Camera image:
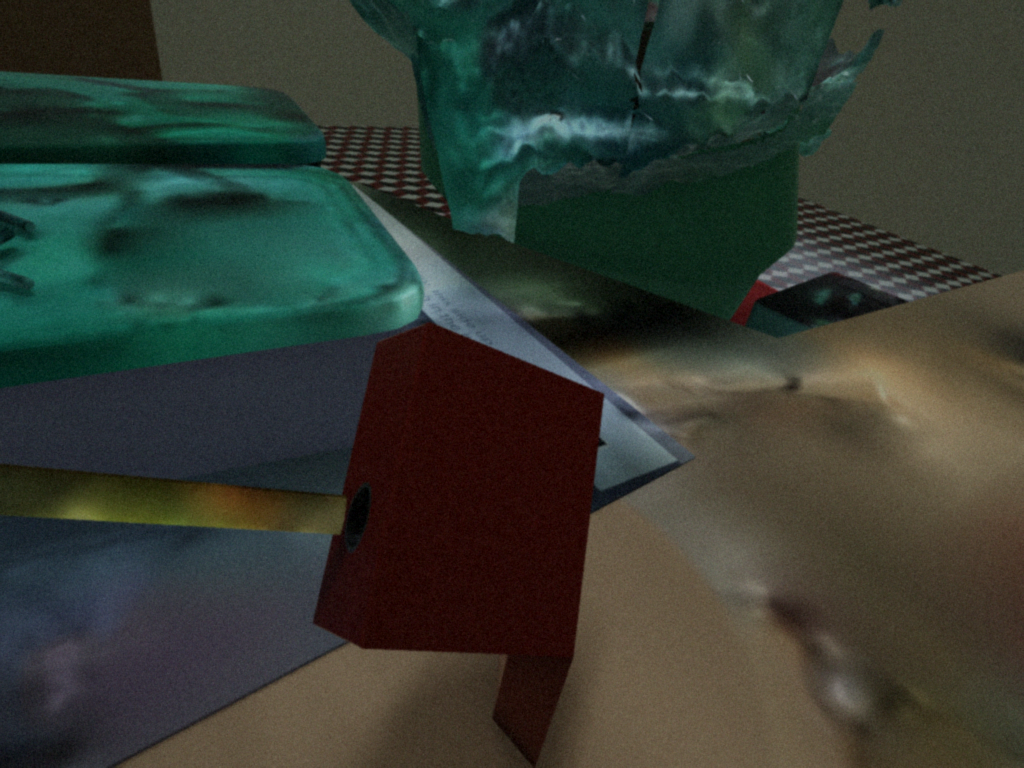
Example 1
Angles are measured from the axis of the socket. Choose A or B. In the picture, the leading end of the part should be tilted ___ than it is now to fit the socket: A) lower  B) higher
A
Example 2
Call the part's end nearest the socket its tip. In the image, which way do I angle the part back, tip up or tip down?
Tip down
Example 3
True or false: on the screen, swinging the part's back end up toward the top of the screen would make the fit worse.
False
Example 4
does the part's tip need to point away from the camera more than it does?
yes
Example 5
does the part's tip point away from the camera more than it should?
no
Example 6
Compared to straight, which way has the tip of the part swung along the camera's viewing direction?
Toward the camera
